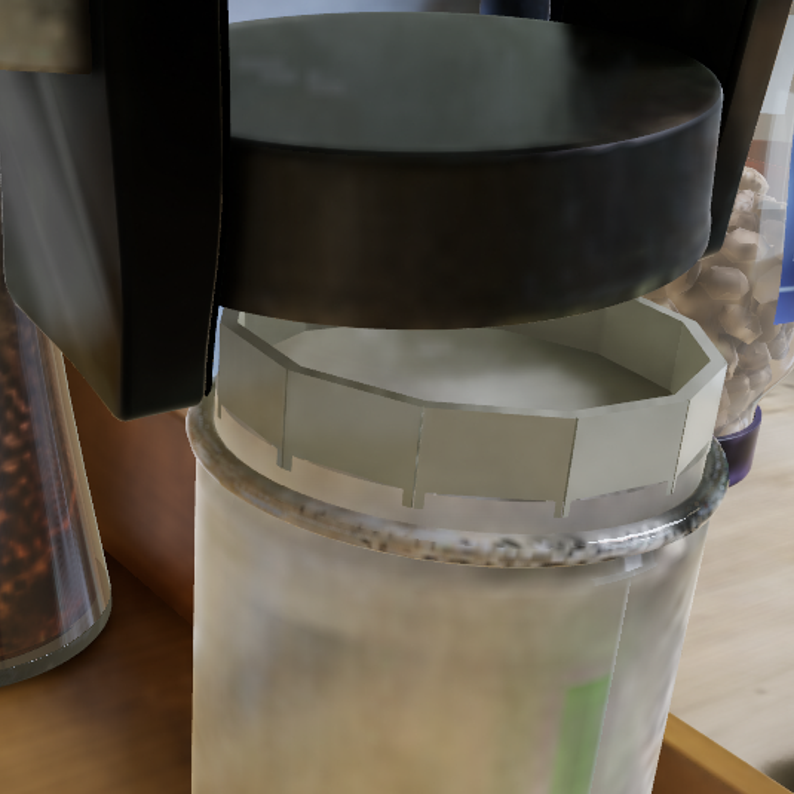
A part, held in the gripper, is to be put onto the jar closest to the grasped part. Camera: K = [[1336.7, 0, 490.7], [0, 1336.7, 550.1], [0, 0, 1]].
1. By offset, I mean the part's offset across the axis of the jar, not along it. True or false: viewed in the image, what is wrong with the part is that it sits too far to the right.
False

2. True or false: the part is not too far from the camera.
False

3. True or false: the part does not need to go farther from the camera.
True

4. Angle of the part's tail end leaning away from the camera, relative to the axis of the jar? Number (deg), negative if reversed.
-5

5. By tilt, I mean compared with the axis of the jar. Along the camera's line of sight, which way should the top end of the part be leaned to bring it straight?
Away from the camera

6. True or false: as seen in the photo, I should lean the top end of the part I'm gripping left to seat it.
False
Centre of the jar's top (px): (474, 321)
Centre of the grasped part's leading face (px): (412, 217)
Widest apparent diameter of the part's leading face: 598 px
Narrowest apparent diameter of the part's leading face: 196 px
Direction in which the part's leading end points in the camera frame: [-0.02, 0.85, 0.53]
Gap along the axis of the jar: 8 mm
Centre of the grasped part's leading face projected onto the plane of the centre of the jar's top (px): (404, 308)
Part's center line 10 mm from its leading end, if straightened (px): (424, 95)
